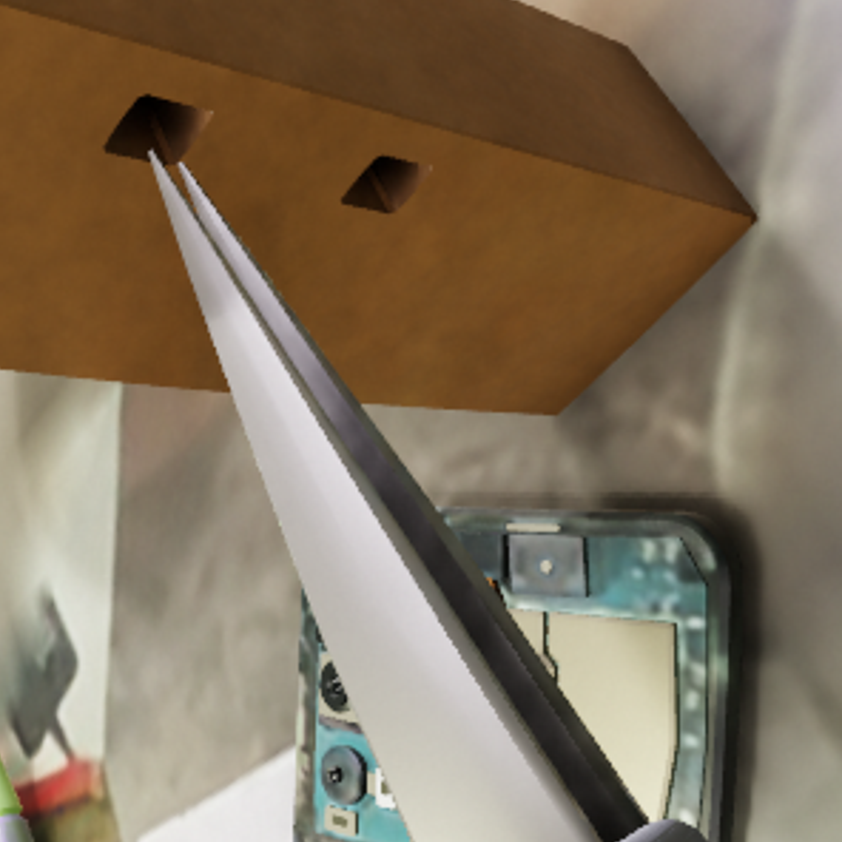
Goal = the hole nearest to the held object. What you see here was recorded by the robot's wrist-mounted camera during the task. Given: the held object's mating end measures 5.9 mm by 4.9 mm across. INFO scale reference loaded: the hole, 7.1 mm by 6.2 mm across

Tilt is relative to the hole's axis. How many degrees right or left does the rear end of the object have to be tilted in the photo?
3.2° left.

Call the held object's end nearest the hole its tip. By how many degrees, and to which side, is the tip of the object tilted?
3.2° to the left

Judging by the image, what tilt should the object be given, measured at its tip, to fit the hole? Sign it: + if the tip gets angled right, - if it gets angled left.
3.2°

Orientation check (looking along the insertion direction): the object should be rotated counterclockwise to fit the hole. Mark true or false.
True

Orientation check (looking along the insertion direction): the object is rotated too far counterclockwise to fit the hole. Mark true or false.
False

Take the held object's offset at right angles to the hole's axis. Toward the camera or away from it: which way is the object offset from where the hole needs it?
Toward
